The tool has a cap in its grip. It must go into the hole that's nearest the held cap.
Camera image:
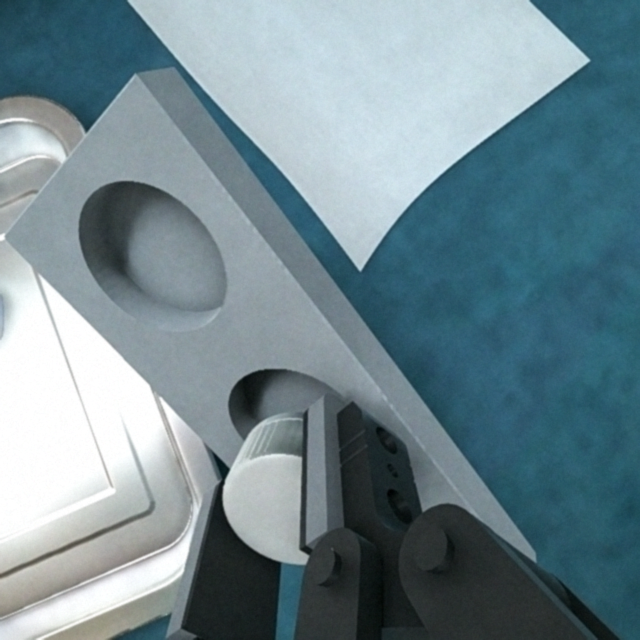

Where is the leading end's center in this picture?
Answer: (303,466)

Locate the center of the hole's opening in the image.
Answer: (293,425)

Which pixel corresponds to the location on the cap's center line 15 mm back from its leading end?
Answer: (290,509)

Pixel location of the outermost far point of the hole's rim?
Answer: (277,465)

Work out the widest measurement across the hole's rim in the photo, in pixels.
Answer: 143 px

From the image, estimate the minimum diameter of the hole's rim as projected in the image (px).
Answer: 95 px

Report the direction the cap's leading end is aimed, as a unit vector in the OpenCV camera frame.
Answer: [0.17, -0.34, 0.93]

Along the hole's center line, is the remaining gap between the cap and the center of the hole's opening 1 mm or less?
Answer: No

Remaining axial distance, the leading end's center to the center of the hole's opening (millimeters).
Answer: 8.9 mm

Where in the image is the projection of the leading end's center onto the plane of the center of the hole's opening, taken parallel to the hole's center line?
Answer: (313,441)

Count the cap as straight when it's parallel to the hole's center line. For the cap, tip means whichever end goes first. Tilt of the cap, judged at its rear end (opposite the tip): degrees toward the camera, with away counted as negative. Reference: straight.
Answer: 15°

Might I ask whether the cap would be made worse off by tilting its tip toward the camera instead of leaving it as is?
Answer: No

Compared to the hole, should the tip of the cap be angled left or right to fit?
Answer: Right.

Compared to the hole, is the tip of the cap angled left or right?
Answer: Left.

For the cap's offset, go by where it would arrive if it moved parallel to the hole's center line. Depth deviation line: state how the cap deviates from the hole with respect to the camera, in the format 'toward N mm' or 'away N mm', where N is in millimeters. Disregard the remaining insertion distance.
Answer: away 2.7 mm

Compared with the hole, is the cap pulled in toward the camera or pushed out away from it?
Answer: Pushed out

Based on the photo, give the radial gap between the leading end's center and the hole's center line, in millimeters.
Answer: 7.1 mm
